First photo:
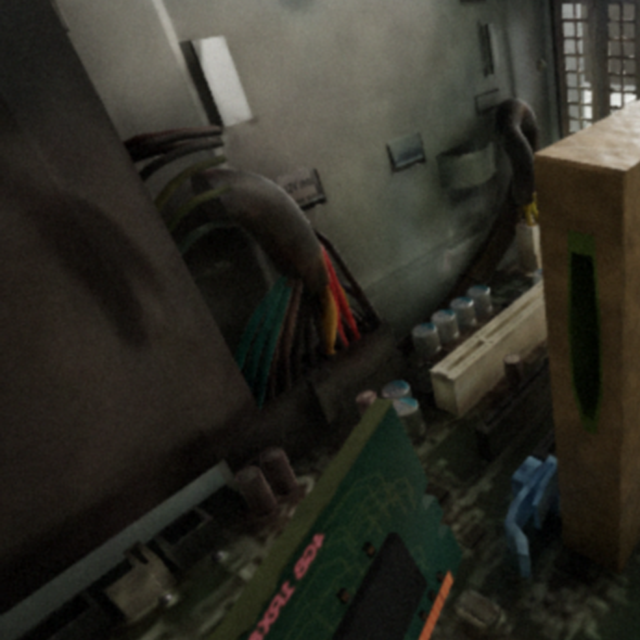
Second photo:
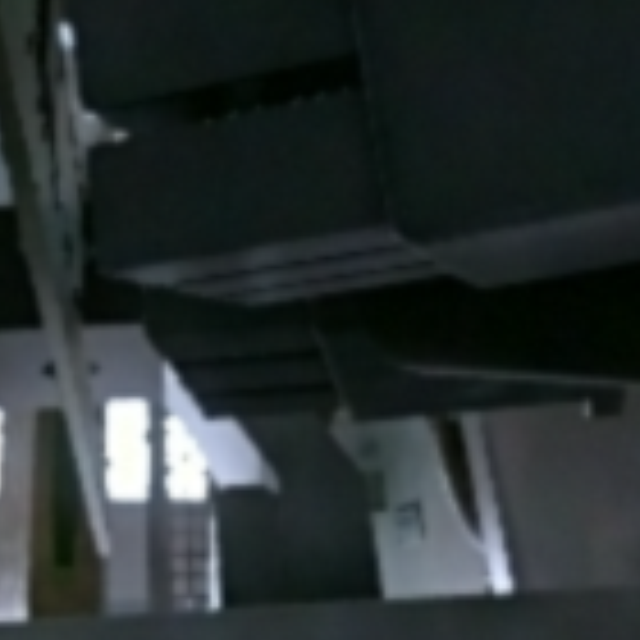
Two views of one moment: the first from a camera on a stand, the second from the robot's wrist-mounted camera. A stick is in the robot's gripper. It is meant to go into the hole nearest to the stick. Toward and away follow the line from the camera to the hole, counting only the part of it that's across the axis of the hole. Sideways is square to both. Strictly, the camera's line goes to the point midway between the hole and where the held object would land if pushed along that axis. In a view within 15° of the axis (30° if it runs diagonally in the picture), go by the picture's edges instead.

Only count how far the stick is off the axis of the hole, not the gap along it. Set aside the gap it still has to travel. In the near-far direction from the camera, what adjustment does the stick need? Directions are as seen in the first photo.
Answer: Move it farther from the camera.
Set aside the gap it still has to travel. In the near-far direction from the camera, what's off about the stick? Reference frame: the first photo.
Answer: It's too near the camera.
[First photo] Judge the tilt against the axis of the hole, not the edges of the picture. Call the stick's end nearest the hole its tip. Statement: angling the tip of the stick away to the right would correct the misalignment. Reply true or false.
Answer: true
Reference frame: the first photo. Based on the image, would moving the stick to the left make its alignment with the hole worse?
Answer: Yes
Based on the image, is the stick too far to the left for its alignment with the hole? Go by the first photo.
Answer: Yes
